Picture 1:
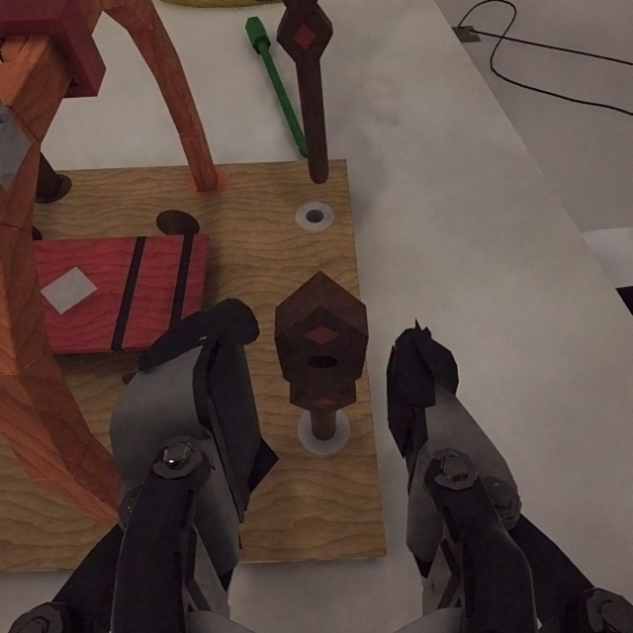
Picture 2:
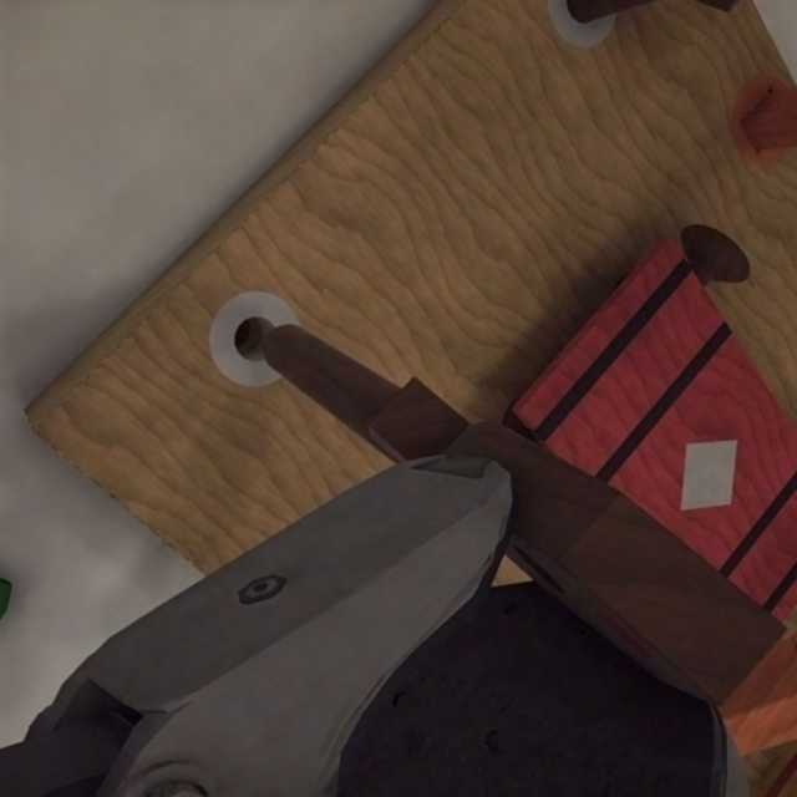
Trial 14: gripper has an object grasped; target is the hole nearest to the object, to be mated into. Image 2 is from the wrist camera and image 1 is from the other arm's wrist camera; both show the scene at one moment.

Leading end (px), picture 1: (319,179)
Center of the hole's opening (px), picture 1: (314,216)
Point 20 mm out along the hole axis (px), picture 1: (314,191)
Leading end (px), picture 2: (281,344)
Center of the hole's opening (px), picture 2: (256,339)
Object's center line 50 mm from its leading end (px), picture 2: (372,407)
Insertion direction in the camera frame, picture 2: [-0.44, -0.17, 0.88]
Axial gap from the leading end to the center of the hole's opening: 28.0 mm
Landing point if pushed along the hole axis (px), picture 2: (244,331)
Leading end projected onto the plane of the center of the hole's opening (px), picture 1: (320,215)
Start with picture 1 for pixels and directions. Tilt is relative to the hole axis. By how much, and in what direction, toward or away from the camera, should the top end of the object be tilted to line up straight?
4° toward the camera
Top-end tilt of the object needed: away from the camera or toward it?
The top end needs tilting 4° toward the camera.
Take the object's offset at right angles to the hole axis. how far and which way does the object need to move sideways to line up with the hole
3.5 mm left
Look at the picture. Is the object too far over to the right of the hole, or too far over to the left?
right
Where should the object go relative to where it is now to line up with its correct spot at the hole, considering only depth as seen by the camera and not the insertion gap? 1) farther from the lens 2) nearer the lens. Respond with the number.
2
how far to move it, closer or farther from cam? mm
closer, 0.8 mm
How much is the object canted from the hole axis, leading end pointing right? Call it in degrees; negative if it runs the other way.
4
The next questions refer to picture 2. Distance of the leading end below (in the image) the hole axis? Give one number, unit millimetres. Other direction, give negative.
-0.8
